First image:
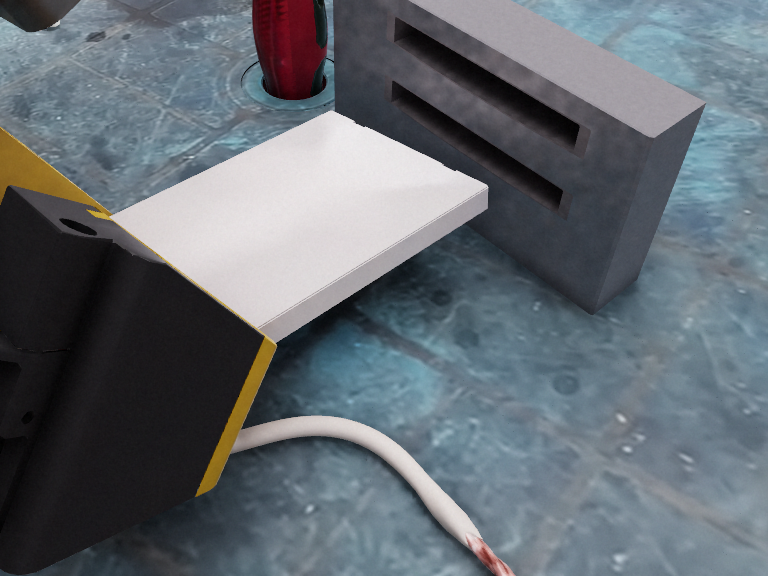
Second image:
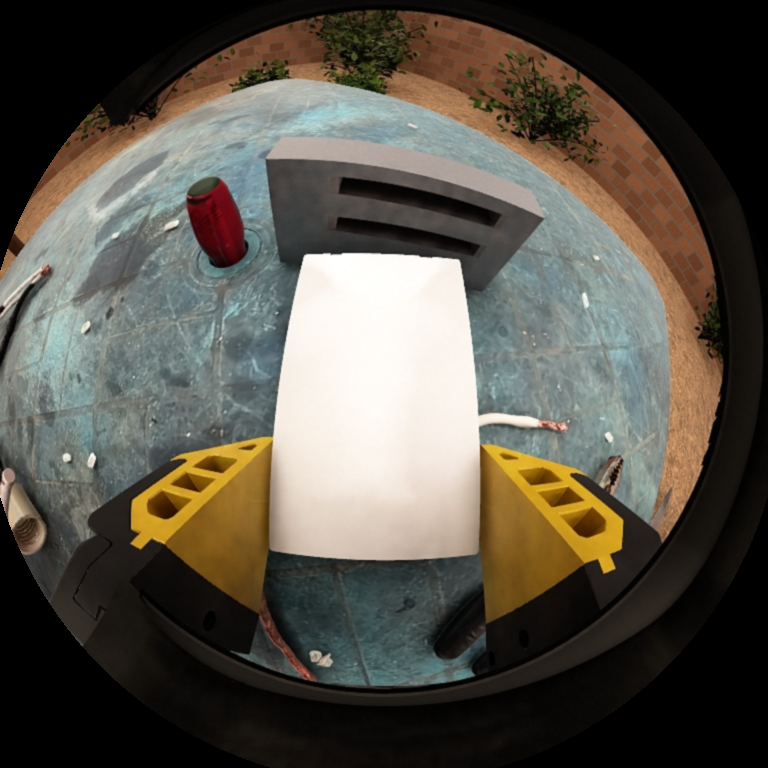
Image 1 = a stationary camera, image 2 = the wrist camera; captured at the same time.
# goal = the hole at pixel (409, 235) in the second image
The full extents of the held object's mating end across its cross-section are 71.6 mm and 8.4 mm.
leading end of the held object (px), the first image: (405, 154)
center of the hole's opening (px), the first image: (470, 144)
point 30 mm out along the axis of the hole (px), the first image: (400, 184)
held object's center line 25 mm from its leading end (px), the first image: (346, 186)
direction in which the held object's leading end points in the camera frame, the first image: [0.73, -0.47, 0.50]
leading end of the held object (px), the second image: (381, 258)
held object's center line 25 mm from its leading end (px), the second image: (380, 301)
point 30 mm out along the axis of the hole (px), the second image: (410, 281)
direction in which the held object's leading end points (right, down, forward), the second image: [0.02, -0.95, 0.31]
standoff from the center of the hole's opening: 16.0 mm
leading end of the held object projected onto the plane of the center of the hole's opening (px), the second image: (383, 235)
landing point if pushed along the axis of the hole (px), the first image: (440, 134)

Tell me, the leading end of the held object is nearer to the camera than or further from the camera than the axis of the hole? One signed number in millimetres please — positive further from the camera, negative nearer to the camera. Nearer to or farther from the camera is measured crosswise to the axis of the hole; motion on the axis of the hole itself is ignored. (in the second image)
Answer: 0.9

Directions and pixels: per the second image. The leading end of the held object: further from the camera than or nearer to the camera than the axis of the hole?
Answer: further

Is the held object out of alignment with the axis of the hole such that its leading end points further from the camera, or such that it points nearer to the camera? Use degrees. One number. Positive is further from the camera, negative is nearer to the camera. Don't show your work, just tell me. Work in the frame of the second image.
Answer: 1

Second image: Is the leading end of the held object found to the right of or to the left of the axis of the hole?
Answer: left

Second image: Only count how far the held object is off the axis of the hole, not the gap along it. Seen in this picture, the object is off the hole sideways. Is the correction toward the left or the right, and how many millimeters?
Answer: Toward the right, 13.1 mm

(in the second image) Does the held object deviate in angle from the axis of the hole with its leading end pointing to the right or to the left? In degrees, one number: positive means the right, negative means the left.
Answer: -1

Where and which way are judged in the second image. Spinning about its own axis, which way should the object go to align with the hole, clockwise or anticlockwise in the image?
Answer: It should go clockwise.

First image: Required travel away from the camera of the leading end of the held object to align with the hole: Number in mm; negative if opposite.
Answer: -10.9
